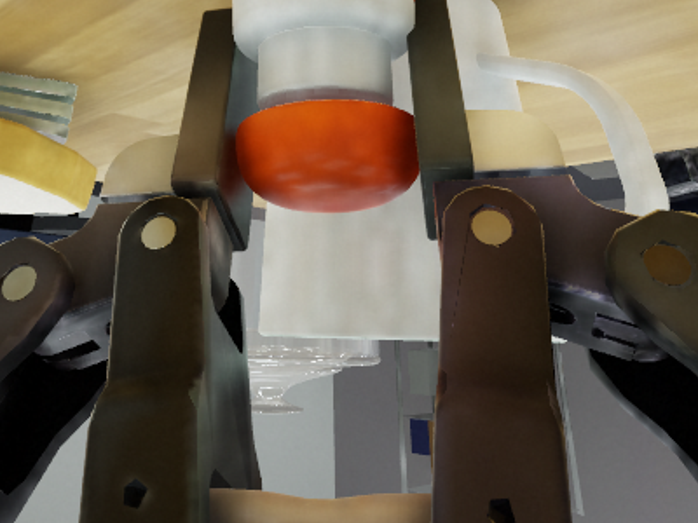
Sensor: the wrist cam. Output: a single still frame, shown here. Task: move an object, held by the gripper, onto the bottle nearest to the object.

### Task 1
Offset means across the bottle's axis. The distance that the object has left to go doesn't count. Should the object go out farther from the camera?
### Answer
No
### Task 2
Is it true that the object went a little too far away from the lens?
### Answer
Yes
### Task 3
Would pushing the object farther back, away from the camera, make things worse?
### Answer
Yes
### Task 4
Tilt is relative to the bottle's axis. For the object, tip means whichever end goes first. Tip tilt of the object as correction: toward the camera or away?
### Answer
As correction, the tip should be tilted 3.2° toward the camera.
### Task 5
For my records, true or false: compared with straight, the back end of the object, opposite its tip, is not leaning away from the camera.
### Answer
True
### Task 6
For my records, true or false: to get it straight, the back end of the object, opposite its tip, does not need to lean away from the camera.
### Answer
False
